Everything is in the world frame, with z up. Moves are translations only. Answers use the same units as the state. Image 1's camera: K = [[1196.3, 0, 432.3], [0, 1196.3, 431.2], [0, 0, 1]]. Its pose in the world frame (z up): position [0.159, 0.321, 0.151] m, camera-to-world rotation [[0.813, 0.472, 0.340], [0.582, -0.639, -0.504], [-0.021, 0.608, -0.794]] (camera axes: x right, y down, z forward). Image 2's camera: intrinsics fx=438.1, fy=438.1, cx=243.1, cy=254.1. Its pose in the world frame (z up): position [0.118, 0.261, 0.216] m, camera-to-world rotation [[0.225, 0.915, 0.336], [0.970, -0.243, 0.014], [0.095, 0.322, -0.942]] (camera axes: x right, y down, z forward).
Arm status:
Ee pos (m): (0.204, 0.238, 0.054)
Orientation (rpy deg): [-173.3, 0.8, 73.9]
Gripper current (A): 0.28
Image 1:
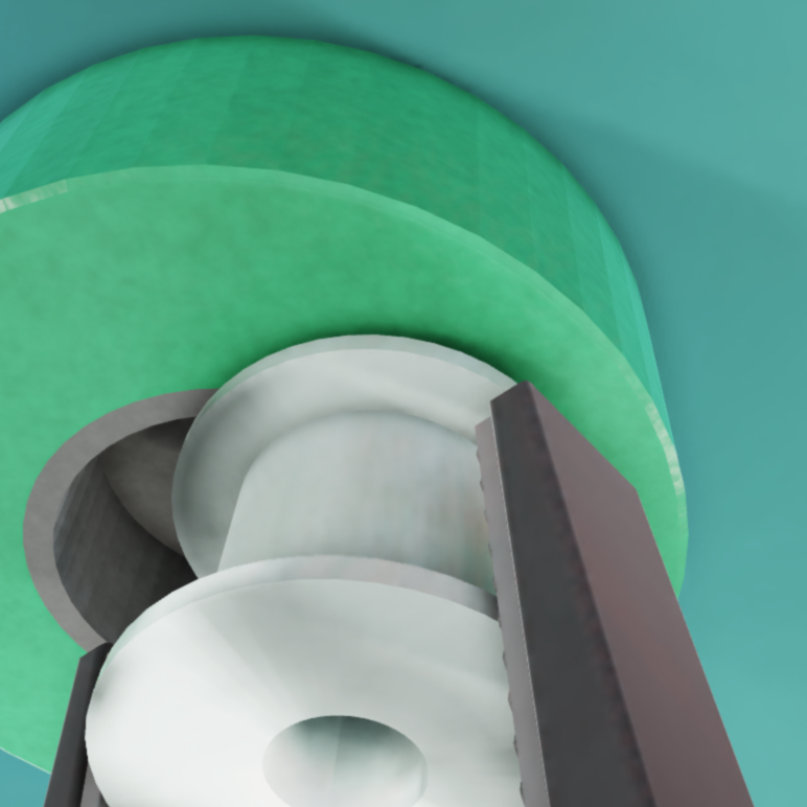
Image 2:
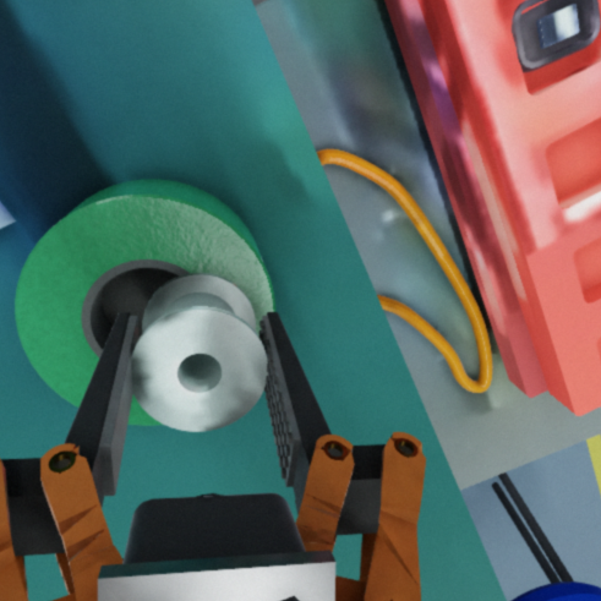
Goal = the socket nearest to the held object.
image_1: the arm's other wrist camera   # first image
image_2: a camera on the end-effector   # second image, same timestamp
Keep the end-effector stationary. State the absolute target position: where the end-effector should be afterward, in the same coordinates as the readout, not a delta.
(0.204, 0.238, 0.054)
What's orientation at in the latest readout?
[-173.3, 0.8, 73.9]
